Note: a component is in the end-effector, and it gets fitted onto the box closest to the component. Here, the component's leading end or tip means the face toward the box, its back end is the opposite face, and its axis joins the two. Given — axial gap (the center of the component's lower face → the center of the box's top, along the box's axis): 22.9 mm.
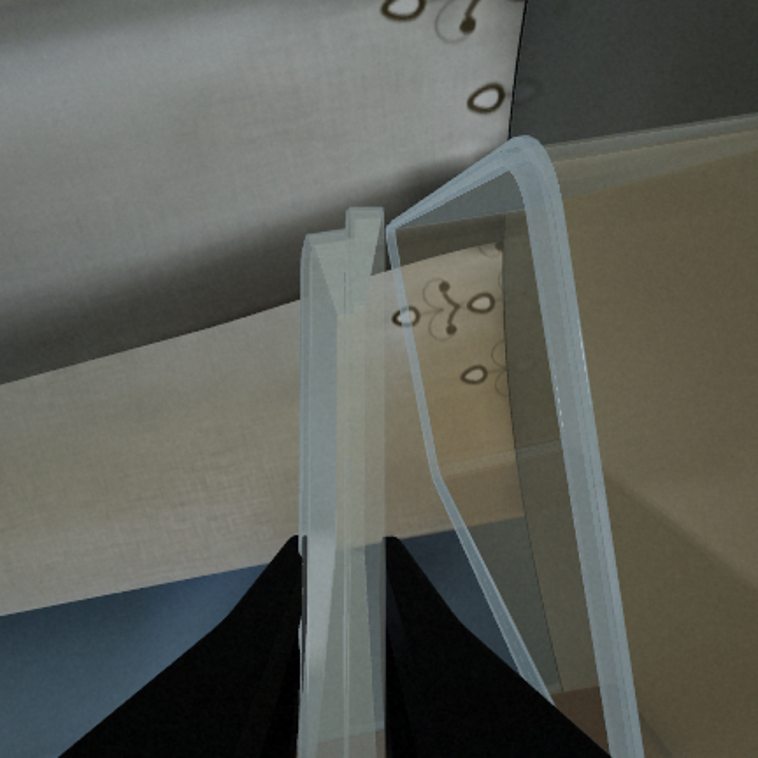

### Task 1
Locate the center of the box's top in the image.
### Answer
(449, 407)
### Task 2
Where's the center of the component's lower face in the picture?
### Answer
(369, 455)
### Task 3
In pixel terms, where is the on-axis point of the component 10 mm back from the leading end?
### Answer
(336, 455)
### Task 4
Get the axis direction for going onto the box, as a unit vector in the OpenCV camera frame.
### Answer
[0.98, -0.20, 0.02]
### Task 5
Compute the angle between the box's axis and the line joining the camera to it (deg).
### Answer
81.9°
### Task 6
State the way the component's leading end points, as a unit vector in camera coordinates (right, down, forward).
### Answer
[1.00, 0.00, 0.01]
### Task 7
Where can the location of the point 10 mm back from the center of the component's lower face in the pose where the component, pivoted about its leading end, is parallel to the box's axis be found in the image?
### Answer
(337, 462)
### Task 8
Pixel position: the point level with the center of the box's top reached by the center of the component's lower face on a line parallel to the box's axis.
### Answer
(443, 440)
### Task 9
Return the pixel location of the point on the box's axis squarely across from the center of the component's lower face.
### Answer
(362, 425)
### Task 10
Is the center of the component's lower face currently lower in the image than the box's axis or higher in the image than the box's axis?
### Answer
lower
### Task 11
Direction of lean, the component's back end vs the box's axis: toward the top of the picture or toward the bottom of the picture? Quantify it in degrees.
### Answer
up, 11.5°
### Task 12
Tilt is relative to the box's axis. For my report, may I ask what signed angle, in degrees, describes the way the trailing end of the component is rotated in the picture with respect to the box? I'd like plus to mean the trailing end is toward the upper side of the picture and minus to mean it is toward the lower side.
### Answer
+11.5°
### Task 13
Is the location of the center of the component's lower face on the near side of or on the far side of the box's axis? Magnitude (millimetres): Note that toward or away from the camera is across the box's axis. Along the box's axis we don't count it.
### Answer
Hard to tell from this view: probably between 26 mm to the far side and 39 mm to the far side. A closer look or another angle would help.
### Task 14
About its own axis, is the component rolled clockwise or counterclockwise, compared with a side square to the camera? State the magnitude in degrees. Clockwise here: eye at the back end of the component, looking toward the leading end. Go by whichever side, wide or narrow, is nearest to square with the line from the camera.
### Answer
clockwise, 8.7°
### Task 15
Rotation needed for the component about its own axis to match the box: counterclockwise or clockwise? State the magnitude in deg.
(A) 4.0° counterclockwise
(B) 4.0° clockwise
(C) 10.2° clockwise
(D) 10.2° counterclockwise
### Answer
C
